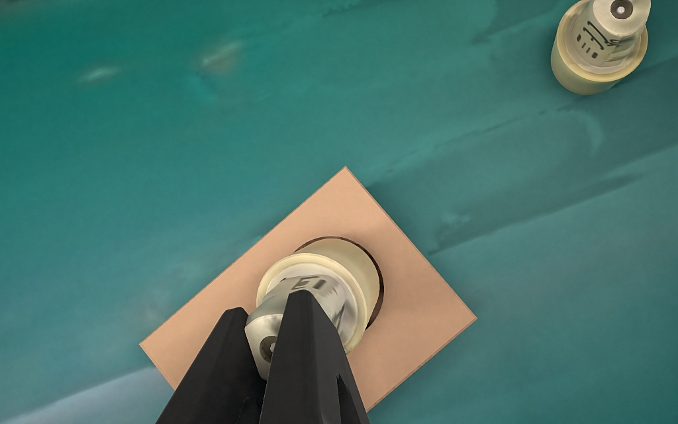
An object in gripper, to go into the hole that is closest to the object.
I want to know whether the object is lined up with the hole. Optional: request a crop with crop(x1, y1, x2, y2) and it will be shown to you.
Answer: crop(230, 170, 450, 390)
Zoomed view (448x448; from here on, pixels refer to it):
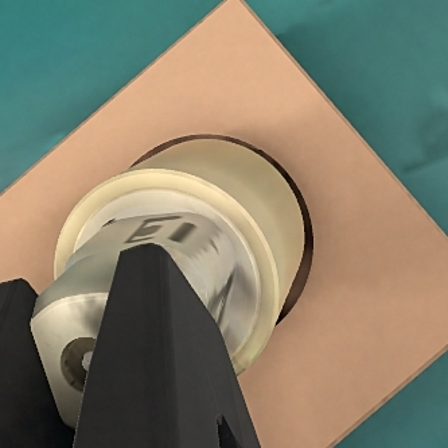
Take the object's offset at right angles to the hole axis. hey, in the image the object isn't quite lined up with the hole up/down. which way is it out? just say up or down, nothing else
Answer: up
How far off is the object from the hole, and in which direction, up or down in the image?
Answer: 1.4 mm up
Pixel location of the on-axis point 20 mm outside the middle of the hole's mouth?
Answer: (179, 242)
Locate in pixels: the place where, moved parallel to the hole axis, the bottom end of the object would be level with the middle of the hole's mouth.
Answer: (220, 228)
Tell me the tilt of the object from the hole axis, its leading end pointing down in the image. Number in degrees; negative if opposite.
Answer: -15.9
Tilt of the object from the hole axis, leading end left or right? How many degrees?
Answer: 7.4° right
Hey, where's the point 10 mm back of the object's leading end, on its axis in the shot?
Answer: (189, 255)
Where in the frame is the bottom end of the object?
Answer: (214, 228)
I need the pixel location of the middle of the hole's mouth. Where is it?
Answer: (206, 241)
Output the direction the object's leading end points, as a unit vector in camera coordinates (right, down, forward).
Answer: [0.24, -0.18, 0.95]
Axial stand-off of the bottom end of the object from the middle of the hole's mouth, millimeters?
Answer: Can't tell exactly when looking along the axis: roughly 0 to 19 mm. A side view would settle it.
